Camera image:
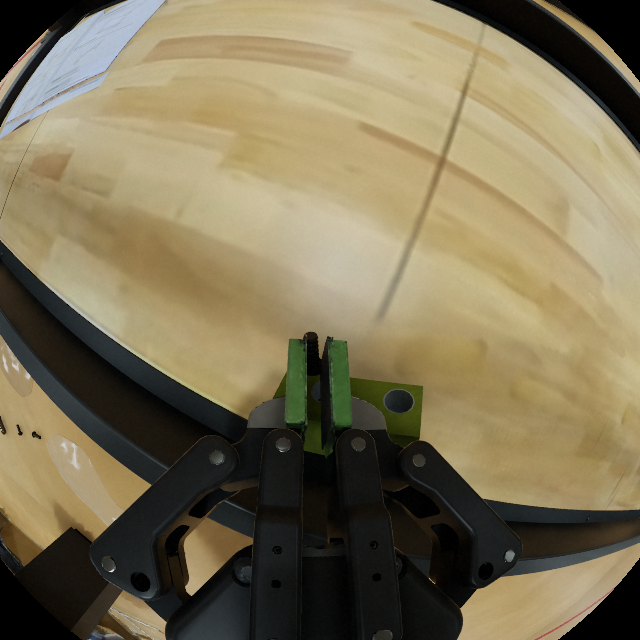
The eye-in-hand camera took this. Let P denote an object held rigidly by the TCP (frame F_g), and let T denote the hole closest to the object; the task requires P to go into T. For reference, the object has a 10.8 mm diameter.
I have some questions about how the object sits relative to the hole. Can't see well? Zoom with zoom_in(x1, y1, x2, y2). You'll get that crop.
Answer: zoom_in(260, 310, 370, 420)
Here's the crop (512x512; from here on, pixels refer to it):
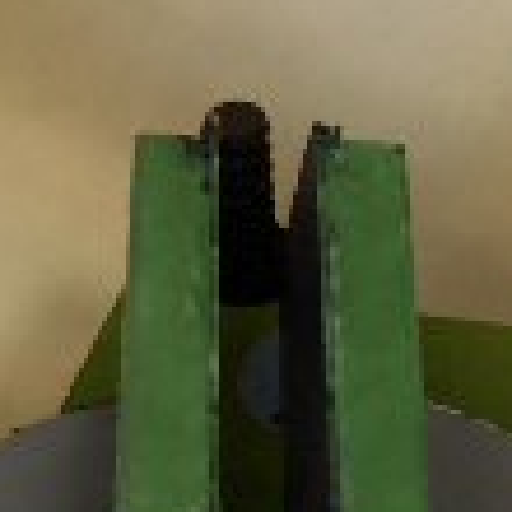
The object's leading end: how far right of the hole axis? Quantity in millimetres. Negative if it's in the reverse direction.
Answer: -4.2
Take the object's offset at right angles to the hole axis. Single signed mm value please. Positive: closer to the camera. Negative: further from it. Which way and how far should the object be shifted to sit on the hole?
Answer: 2.6
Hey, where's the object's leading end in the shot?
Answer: x=247, y=283
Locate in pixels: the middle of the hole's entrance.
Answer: x=307, y=376
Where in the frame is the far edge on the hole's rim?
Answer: x=298, y=328
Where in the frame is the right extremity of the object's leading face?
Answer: x=297, y=278
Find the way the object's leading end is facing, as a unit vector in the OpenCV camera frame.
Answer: [0.03, 0.82, 0.57]
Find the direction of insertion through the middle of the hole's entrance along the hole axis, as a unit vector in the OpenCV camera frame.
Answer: [0.11, 0.81, 0.58]
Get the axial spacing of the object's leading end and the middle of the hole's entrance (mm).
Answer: 11.5 mm
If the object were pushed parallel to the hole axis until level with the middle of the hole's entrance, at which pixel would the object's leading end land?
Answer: x=261, y=362
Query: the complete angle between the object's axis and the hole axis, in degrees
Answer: 4°
